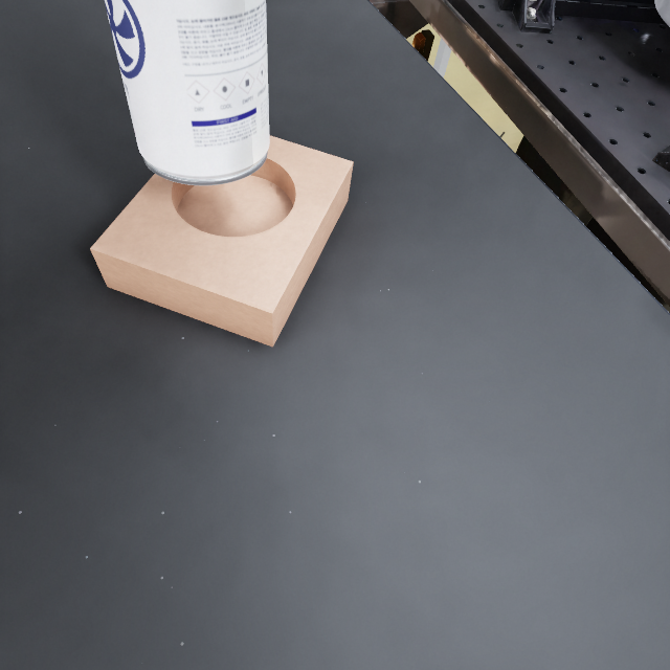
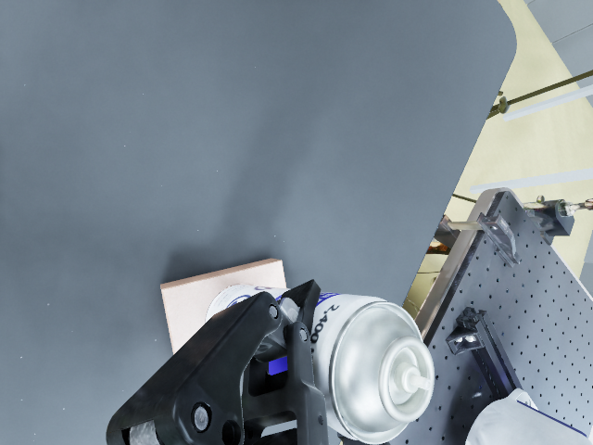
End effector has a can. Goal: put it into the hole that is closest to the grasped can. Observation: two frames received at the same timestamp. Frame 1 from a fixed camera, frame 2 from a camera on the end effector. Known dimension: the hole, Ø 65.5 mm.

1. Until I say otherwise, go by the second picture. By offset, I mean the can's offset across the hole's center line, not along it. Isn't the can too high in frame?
Yes

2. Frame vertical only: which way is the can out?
Toward the top

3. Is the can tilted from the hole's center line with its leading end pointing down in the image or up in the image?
down

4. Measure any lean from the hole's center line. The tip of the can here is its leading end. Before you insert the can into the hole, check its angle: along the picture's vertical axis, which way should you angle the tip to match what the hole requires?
Up
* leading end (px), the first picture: x=206, y=152
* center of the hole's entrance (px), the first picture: x=234, y=191
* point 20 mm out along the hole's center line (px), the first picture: x=231, y=160
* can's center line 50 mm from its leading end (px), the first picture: x=192, y=38
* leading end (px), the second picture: x=237, y=319
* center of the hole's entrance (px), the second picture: x=240, y=316
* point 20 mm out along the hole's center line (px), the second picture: x=246, y=322
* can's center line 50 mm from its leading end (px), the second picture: x=263, y=328
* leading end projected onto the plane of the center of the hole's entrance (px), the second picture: x=229, y=311
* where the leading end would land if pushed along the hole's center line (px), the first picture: x=213, y=198

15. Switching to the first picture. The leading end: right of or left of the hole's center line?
left
